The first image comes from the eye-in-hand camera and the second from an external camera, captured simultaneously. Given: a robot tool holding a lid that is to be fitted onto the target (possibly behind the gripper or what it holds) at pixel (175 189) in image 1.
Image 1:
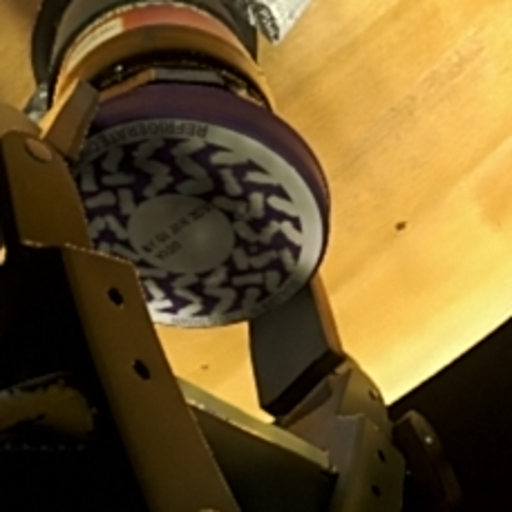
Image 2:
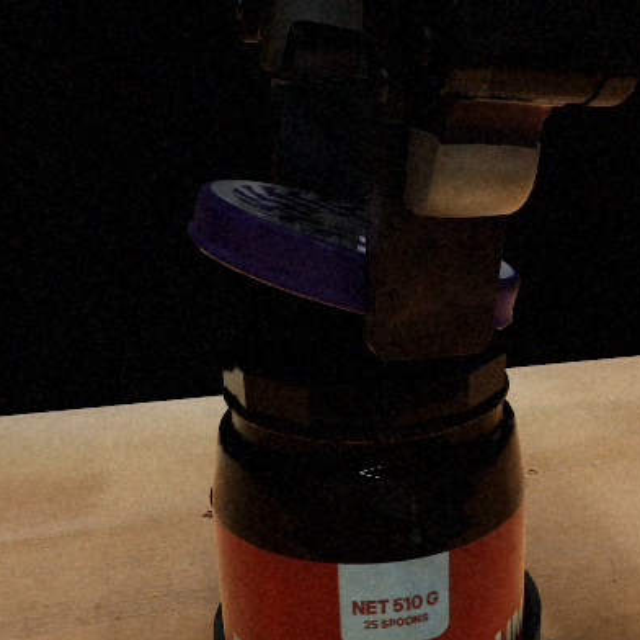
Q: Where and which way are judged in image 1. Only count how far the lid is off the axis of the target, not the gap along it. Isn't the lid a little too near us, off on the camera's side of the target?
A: Yes
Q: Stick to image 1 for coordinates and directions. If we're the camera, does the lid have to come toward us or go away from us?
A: away from us
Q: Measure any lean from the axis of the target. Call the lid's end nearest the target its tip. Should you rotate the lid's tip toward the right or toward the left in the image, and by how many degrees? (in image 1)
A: Toward the left, 15°
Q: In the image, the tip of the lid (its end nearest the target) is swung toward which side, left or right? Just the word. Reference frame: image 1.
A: right
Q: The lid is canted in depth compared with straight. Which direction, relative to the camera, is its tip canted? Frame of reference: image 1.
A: Toward the camera
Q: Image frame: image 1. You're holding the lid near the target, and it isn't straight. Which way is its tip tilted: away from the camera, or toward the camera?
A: toward
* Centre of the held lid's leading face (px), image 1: (185, 210)
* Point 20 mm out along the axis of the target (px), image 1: (184, 231)
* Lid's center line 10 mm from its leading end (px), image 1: (179, 240)
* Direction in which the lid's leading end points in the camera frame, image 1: [0.14, -0.60, 0.79]
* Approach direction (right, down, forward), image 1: [-0.09, -0.45, 0.89]
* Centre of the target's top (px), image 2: (367, 338)
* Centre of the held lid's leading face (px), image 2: (356, 273)
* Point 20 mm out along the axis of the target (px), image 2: (364, 246)
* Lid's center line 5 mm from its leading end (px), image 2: (362, 249)
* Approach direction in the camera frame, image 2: [-0.02, 0.93, 0.37]
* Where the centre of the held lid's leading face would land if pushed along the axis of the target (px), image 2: (358, 341)
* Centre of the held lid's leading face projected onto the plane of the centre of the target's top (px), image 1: (178, 180)
